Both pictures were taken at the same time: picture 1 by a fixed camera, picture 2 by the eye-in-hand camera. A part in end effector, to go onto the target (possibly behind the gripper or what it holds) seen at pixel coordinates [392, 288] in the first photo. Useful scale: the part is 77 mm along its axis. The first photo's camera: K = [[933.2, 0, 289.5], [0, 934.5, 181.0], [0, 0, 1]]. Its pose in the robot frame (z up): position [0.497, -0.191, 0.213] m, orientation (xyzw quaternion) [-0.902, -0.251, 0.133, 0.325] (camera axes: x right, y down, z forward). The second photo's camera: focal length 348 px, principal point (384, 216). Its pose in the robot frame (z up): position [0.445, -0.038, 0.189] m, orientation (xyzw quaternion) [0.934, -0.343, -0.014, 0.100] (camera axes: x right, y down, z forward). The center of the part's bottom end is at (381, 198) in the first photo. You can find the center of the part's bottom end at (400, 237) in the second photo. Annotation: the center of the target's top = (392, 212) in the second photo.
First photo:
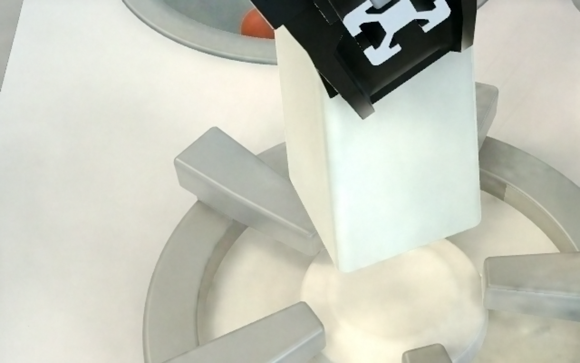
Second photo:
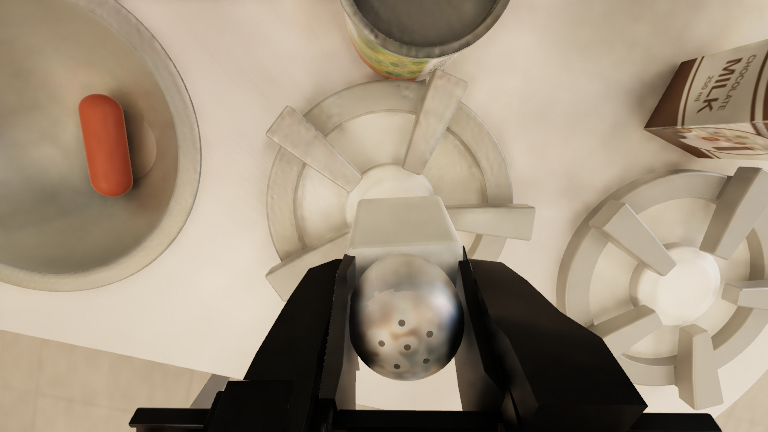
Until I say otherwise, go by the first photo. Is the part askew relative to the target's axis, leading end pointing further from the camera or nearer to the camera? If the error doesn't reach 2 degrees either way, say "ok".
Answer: nearer

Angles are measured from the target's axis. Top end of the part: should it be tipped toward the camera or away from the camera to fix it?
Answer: toward

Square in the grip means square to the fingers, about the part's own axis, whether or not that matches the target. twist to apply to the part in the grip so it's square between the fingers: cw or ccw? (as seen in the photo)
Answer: cw

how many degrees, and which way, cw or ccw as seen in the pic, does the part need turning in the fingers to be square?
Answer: 2° cw

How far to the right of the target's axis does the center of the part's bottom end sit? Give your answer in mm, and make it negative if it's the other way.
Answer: -3

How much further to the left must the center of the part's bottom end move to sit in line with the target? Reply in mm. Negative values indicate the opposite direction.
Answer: -3

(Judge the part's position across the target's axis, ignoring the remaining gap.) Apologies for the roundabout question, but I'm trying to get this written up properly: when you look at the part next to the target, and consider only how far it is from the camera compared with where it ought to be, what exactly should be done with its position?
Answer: Move it farther from the camera

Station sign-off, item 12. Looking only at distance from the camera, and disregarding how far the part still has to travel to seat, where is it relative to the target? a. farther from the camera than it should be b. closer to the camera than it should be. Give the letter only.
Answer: b
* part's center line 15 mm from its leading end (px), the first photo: (378, 150)
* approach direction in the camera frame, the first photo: [0.08, 0.65, 0.75]
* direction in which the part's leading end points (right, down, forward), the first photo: [0.12, 0.69, 0.71]
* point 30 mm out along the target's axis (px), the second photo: (396, 225)
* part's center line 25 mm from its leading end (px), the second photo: (402, 258)
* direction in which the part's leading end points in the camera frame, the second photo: [0.02, -0.22, 0.97]
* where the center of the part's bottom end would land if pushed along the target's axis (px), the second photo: (394, 218)
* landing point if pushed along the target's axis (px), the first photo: (382, 295)
